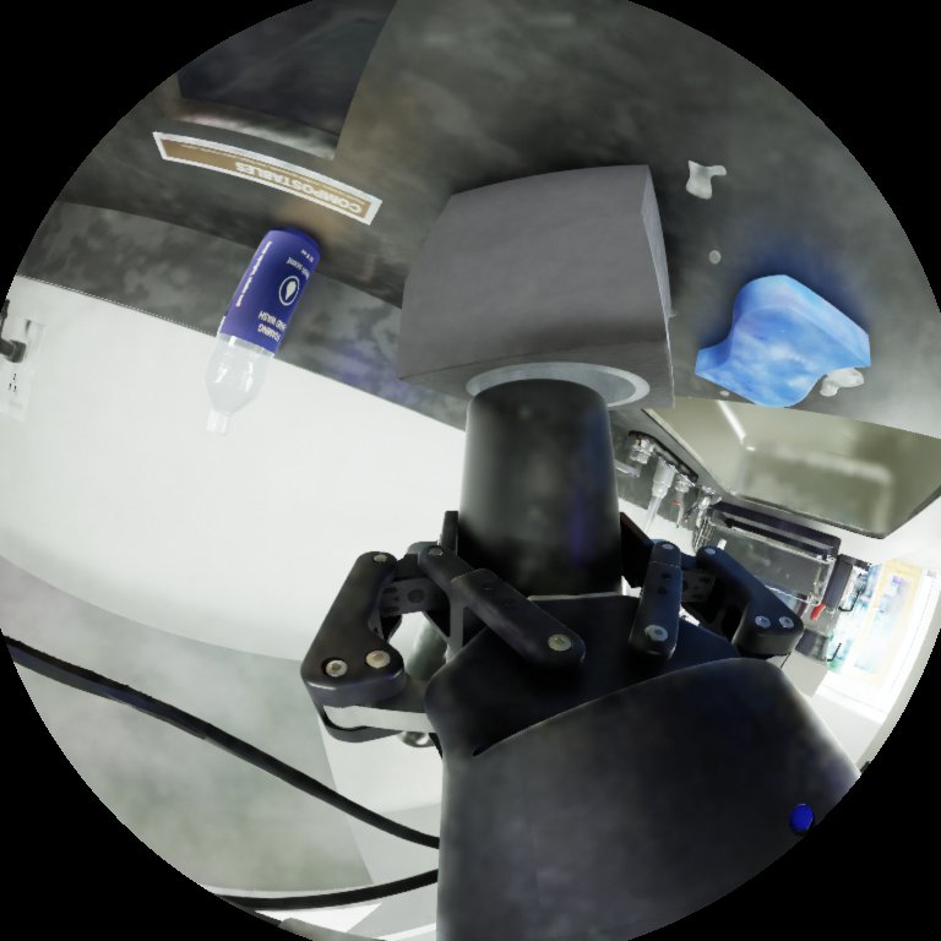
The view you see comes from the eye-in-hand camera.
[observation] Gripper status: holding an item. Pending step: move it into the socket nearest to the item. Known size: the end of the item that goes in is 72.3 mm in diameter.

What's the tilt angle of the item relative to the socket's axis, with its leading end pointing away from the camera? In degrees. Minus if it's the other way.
9
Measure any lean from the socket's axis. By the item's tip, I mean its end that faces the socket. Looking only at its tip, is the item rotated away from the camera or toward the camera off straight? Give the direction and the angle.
Away from the camera, 9°
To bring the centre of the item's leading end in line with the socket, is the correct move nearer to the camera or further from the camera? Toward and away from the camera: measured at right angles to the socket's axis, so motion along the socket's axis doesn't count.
nearer
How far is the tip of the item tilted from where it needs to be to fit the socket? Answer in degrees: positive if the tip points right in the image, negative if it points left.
-2°
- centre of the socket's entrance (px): x=557, y=391
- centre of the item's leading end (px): x=537, y=405
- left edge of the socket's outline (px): x=480, y=392
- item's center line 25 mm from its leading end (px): x=538, y=454
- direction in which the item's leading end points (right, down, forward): [0.03, -0.99, 0.17]
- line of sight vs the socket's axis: 76°
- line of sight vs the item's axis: 69°
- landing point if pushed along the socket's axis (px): x=537, y=395
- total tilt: 9°
